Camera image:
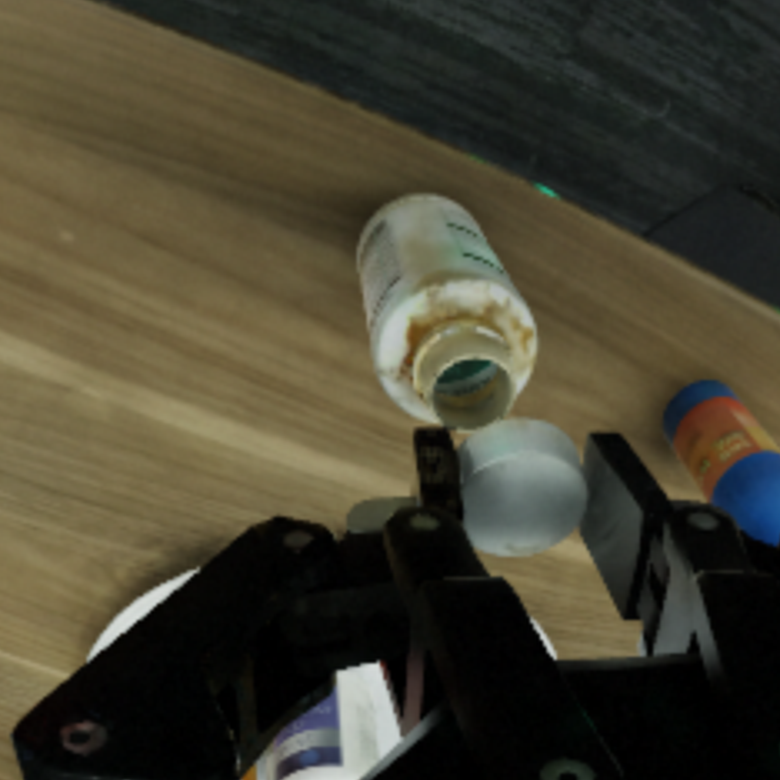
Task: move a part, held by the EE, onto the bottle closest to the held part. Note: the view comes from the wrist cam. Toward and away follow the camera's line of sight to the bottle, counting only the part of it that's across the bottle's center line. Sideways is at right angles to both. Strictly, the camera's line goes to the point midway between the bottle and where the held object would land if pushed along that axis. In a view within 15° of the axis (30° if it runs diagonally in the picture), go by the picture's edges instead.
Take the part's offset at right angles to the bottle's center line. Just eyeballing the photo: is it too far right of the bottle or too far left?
It's too far right.
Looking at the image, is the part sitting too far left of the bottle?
No
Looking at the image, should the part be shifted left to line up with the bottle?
Yes
